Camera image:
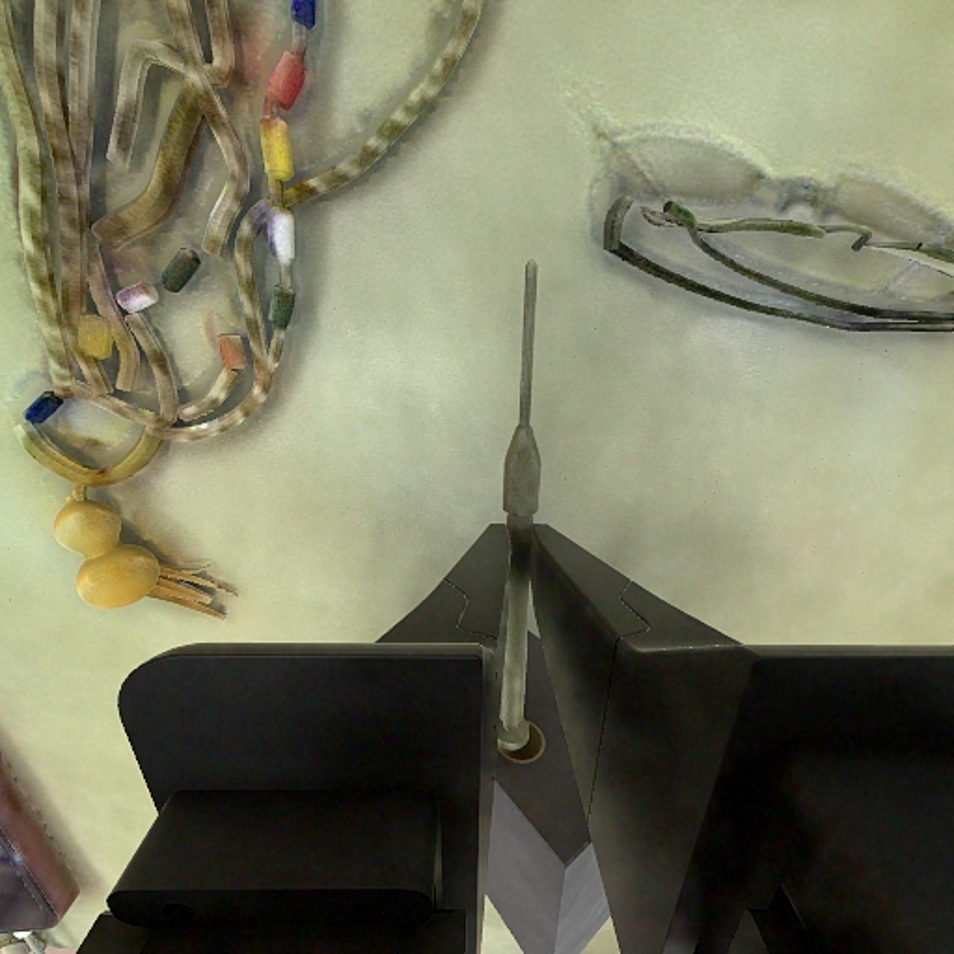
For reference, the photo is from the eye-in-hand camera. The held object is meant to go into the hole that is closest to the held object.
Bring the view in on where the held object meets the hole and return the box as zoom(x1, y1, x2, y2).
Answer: zoom(360, 600, 580, 820)
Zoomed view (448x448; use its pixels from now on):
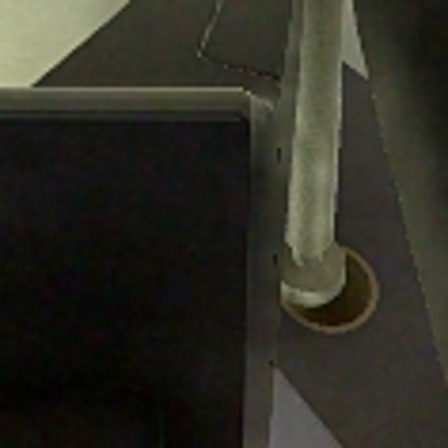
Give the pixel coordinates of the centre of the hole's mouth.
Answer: (326, 284)
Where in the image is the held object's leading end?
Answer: (306, 280)
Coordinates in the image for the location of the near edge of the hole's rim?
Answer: (324, 326)
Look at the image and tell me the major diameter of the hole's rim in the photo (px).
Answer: 91 px
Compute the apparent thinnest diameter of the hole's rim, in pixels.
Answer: 77 px
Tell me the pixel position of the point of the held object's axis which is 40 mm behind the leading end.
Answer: (317, 38)
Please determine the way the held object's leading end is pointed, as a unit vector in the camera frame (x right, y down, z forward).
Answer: [-0.01, 0.95, 0.32]
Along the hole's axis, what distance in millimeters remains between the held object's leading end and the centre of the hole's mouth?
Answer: 2.1 mm
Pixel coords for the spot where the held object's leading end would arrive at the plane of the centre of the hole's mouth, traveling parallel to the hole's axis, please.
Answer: (305, 291)
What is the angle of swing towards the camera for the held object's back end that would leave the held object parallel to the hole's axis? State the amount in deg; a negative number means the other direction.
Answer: 0
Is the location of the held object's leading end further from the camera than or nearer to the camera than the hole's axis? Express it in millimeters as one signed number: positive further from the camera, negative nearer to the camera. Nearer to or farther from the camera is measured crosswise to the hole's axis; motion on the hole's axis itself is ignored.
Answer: -1.6
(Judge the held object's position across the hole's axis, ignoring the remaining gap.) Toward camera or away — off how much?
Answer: 1.6 mm toward the camera.
